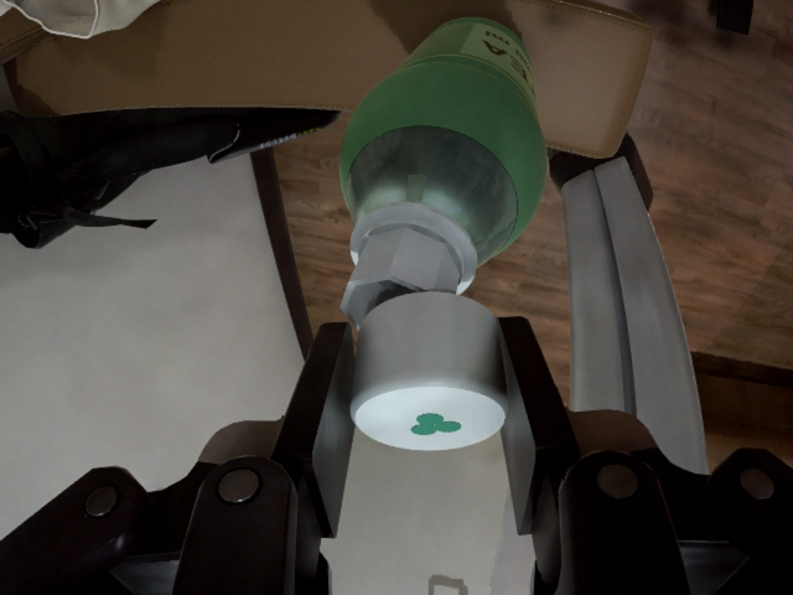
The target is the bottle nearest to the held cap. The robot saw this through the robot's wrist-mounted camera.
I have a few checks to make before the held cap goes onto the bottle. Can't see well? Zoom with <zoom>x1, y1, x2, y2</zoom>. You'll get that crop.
<zoom>270, 210, 590, 530</zoom>
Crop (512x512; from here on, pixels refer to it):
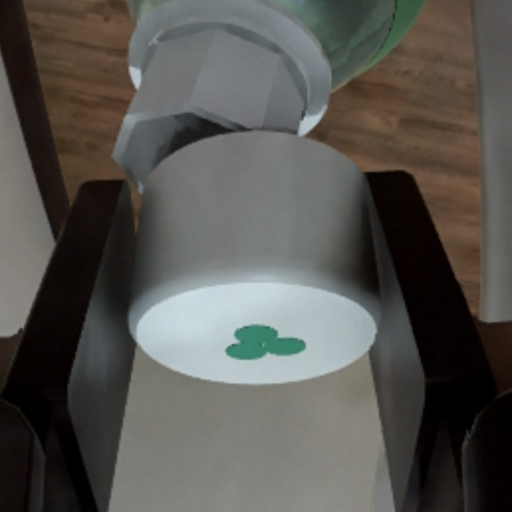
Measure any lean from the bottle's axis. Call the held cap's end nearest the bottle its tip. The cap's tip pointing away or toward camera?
away
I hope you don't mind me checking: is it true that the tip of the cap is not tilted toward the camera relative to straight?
Yes
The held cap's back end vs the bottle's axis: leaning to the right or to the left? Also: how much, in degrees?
12° right
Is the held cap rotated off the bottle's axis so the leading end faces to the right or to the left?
left
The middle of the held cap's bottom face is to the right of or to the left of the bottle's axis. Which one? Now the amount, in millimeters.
9.1 mm right
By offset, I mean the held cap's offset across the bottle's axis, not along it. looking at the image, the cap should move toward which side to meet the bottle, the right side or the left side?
the left side
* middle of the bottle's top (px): (196, 169)
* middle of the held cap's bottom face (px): (256, 209)
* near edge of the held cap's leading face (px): (283, 132)
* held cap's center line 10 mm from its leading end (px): (256, 275)
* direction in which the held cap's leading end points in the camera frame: [0.04, -0.73, 0.68]
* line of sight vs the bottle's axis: 52°
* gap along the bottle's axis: 3.8 mm
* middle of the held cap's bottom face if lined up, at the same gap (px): (189, 191)
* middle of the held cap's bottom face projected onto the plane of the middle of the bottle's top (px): (261, 187)
